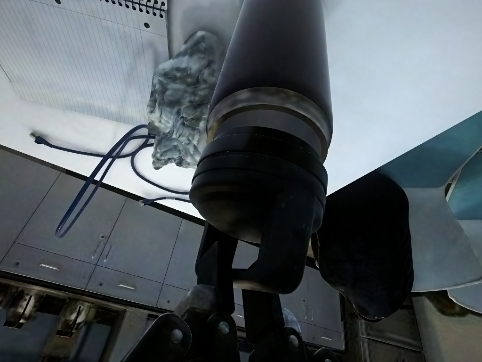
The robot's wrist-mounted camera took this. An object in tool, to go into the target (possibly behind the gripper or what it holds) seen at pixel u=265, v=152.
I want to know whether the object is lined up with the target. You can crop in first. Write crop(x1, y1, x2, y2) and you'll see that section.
crop(100, 30, 390, 320)
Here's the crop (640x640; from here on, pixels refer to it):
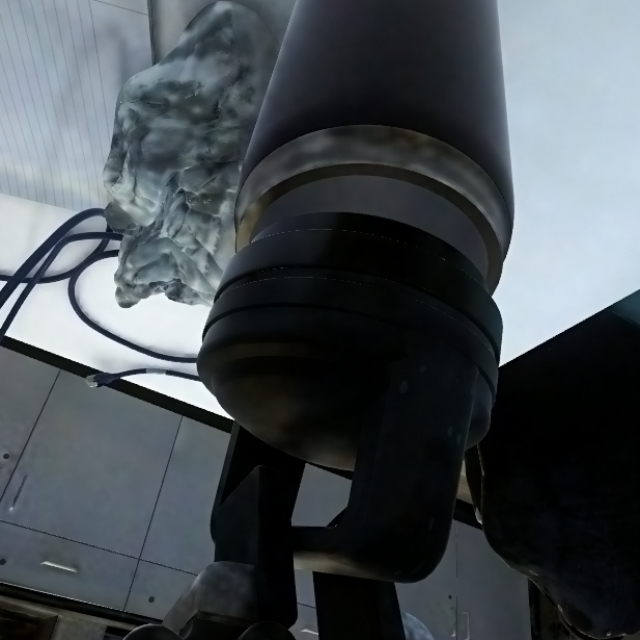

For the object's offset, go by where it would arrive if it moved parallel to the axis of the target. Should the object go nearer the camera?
No

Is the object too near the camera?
Yes

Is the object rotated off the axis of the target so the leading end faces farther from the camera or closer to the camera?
Closer

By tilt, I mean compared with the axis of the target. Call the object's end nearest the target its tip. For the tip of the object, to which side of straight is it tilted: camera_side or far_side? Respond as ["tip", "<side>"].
["tip", "camera_side"]

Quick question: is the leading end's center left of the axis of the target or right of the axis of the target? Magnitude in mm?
Right, 0.2 mm

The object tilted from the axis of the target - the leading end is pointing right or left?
Right
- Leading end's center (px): x=362, y=292
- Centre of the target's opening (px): x=364, y=270
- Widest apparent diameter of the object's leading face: 248 px
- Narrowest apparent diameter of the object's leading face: 129 px
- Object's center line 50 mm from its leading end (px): x=324, y=462
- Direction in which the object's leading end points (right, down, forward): [0.23, -0.87, 0.43]
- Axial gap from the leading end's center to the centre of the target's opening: 9.2 mm
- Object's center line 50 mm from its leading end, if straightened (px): x=343, y=455
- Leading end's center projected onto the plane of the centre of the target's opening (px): x=365, y=268
